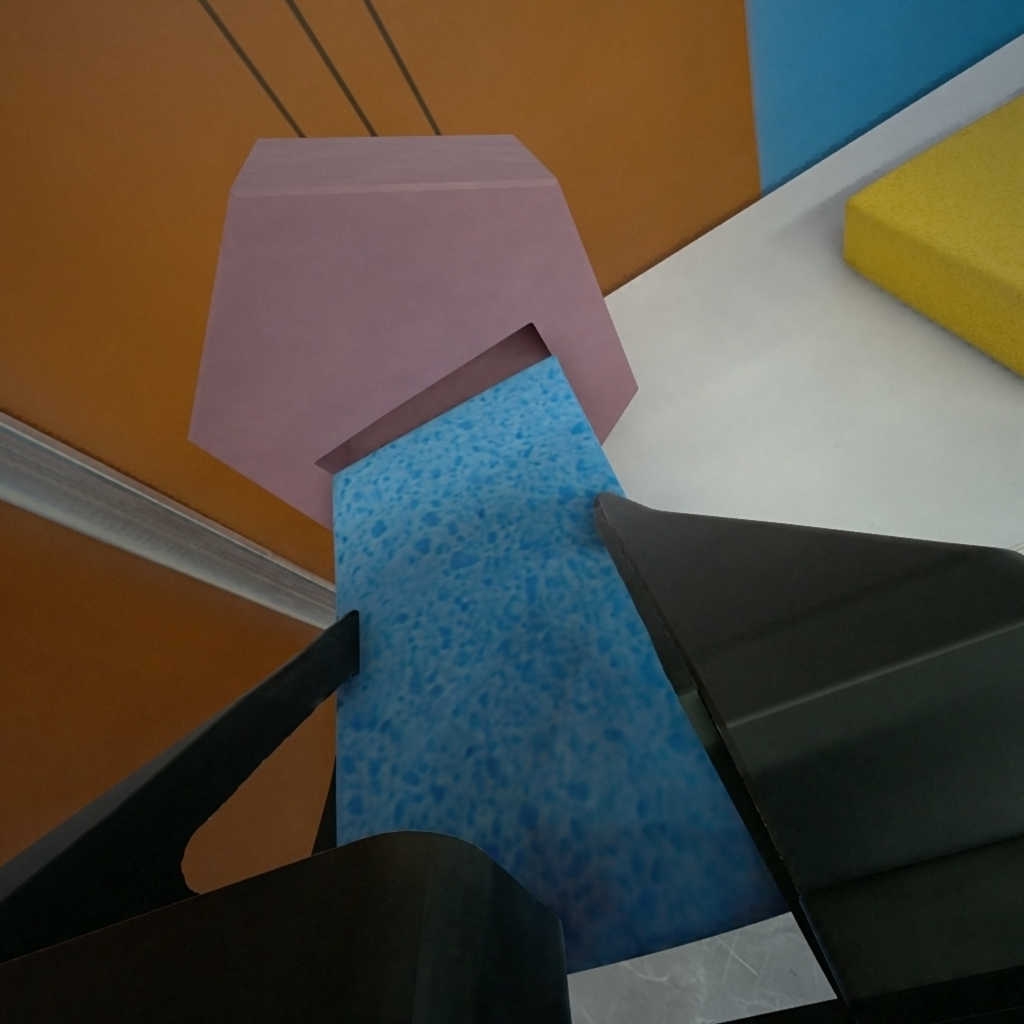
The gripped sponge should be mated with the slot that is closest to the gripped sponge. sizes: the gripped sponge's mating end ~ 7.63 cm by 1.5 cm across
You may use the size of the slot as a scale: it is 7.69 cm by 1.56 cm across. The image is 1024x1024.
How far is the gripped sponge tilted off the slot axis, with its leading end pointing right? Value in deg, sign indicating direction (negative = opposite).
0
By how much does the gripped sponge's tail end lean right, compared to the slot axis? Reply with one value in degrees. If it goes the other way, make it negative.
0
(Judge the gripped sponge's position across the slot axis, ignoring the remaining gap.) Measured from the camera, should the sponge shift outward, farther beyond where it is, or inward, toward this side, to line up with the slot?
Inward
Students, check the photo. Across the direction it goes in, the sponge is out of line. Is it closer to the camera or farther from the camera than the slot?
Farther
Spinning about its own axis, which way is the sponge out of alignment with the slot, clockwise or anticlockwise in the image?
It's out clockwise.
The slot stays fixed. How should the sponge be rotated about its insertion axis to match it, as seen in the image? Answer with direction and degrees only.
counterclockwise 2 degrees
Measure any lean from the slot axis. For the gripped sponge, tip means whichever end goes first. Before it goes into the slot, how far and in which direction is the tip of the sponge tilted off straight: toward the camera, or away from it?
3° toward the camera
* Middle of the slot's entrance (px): (431, 413)
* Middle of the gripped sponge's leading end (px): (447, 430)
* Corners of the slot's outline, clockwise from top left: (312, 460), (533, 320), (556, 363), (350, 488)
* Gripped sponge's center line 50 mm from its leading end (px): (478, 570)
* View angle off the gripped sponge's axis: 42°
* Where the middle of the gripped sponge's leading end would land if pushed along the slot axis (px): (446, 426)
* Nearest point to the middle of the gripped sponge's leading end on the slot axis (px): (431, 417)
